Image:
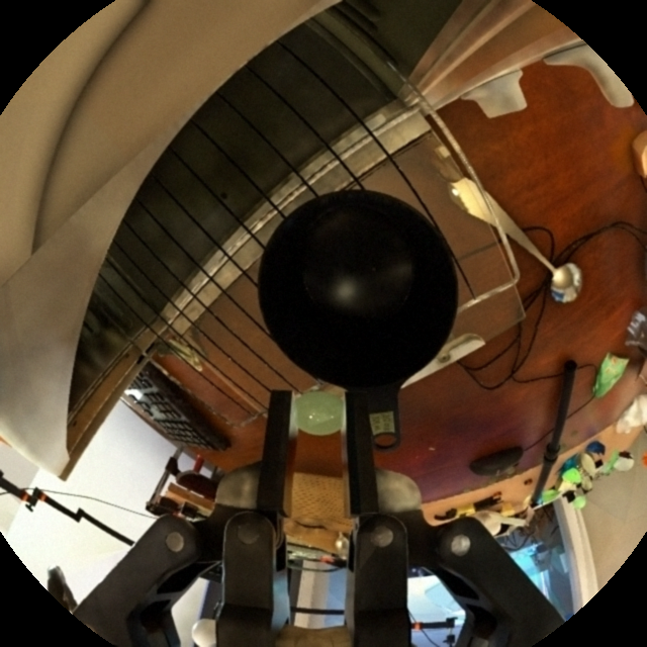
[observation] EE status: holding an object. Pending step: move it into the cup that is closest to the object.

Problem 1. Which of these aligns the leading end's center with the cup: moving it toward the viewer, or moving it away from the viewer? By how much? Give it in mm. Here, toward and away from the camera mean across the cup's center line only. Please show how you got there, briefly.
Leading end at (319, 405), cup at (359, 309)
Gap along the axis ≈ 35.2 mm
Pushed straight in, it lands at (328, 342)
Its miss has a component of 34.6 px away from the viewer
Scale that way ≈ 1.98 px/mm
Offset = 34.6 / 1.98 = 17.5 mm
Answer: 17.5 mm toward
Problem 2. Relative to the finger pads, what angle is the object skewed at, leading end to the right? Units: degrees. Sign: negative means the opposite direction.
0
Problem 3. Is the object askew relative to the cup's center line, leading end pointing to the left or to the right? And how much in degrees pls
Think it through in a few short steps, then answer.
Leading end at (319, 405)
10 mm back along its center line: (319, 429)
If it were straight, that would be at (316, 429)
The difference has a component of 2.8 px to the right
At about 3.19 px/mm, that's 2.8 / 3.19 = 0.9 mm
Its back end leans asin(0.9 / 10) = 5° that way, so its leading end points to the left
Answer: 5° left
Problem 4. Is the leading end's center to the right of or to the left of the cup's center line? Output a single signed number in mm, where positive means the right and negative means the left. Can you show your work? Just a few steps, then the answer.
Leading end at (319, 405), cup at (359, 309)
Gap along the axis ≈ 35.2 mm
Pushed straight in, it lands at (328, 342)
Its miss has a component of 29.1 px to the left
Scale that way ≈ 2.39 px/mm
Offset = 29.1 / 2.39 = 12.2 mm
Answer: -12.2
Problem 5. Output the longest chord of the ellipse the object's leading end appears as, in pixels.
52
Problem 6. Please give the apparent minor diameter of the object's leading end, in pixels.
32
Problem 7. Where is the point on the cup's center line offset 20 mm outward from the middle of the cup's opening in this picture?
(360, 340)
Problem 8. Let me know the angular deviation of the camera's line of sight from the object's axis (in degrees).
50
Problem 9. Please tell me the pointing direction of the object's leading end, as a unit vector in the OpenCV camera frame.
[0.01, -0.54, 0.84]
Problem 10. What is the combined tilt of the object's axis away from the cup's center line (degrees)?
5
